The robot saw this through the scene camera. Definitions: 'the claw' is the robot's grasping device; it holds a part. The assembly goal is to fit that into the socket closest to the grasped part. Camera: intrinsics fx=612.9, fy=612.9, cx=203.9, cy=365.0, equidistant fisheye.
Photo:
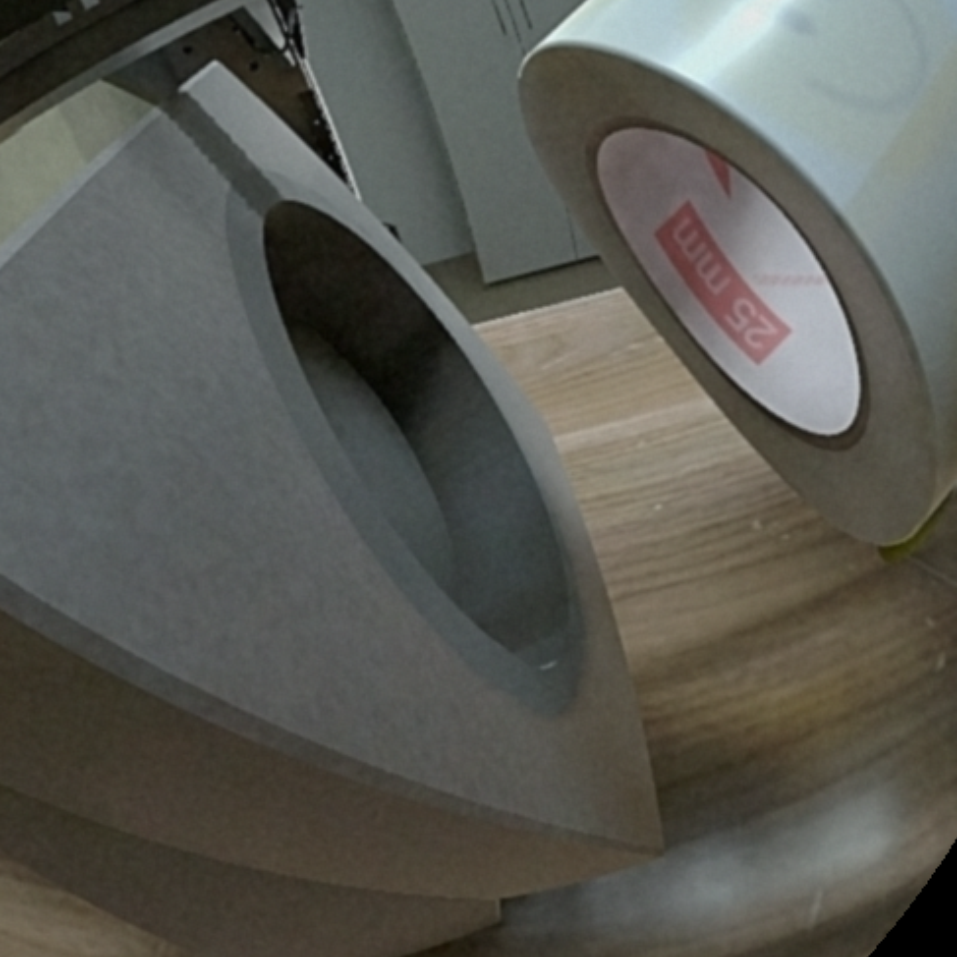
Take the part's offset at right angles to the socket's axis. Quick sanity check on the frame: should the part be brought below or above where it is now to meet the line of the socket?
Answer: Above

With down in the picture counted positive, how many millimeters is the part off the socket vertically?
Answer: 8.3 mm

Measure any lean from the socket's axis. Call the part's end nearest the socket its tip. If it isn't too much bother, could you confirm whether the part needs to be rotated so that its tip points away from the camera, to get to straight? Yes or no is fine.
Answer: Yes

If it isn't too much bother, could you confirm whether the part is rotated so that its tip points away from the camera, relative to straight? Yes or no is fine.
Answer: No

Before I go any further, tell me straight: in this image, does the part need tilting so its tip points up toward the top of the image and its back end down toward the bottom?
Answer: Yes

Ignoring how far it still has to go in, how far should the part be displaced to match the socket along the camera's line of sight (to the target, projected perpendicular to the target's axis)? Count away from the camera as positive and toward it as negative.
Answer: +5.1 mm

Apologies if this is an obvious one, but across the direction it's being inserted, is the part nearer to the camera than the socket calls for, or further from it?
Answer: nearer

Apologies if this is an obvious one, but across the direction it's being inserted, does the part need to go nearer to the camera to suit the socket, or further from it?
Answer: further
